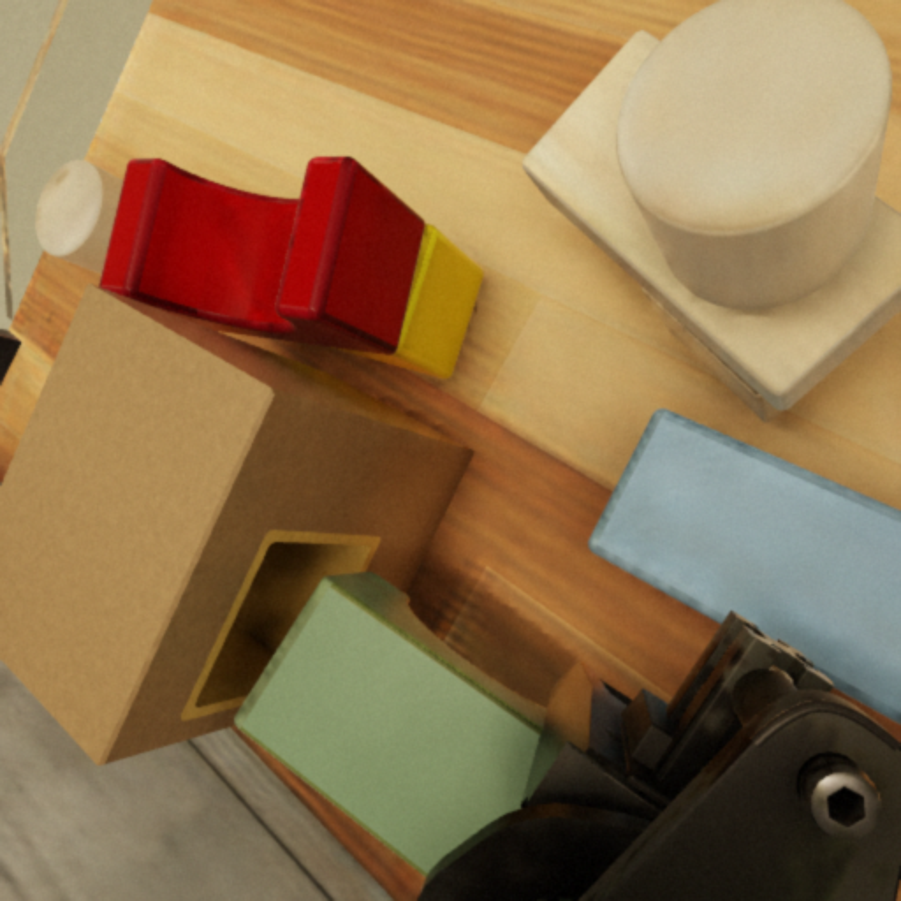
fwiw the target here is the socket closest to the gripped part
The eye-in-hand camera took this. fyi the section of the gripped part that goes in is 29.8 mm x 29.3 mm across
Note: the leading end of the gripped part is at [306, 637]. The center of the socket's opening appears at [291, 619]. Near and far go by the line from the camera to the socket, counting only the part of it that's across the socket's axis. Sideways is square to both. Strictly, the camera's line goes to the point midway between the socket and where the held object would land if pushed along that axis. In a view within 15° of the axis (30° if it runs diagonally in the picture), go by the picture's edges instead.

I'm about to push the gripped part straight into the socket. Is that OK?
Not yet. Swing the gripped part's rear end 14° to the near side, pivoting on its leading end. Twist it 7° counterclockwise, as seen from its rear end. Then slide it straight in.
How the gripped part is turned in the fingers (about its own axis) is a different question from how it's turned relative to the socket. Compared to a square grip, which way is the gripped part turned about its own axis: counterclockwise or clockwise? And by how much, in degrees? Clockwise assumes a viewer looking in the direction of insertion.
8° clockwise
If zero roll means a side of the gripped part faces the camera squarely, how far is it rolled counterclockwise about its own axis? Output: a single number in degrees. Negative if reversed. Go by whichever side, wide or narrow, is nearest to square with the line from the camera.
18
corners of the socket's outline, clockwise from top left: [271, 541], [373, 544], [307, 680], [192, 709]
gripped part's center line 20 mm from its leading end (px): [392, 700]
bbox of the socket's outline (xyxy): [192, 541, 373, 709]
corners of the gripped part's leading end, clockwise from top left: [321, 573], [370, 568], [294, 689], [227, 722]
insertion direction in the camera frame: [-0.78, -0.43, 0.45]
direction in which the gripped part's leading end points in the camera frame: [-0.82, -0.52, 0.23]
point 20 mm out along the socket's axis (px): [367, 678]
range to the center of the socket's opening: 14.6 cm
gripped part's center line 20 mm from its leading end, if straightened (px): [385, 699]
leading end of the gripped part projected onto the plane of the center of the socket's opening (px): [288, 623]
